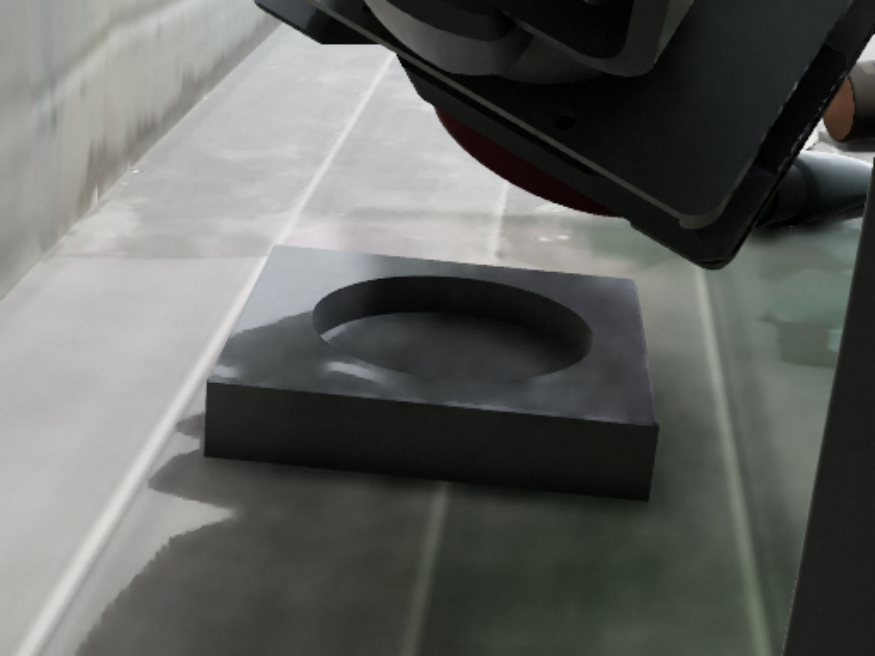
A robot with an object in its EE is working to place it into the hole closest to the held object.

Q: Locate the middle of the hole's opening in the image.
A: [453, 324]
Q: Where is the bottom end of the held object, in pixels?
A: [555, 139]
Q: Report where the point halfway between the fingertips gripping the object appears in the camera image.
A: [581, 83]
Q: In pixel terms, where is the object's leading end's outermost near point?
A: [542, 201]
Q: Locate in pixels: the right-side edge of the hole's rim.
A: [594, 338]
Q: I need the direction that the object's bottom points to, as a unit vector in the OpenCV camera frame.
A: [-0.35, 0.76, 0.55]
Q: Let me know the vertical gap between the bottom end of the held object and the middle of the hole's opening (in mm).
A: 41 mm
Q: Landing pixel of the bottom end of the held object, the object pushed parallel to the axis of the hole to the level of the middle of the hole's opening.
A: [537, 294]
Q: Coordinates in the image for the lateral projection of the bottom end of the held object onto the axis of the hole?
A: [468, 159]
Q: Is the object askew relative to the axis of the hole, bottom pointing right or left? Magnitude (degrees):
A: Left, 16.9°
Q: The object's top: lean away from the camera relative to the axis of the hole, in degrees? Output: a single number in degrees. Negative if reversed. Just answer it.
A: -12.8
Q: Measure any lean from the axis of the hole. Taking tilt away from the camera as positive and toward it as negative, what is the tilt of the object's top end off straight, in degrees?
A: -12.8°
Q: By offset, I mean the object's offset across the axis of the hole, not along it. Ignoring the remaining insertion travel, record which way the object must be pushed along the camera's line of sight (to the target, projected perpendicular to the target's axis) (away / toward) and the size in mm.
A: Toward, 27 mm
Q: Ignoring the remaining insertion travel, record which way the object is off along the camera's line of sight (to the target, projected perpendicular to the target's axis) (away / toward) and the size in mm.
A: Away, 27 mm
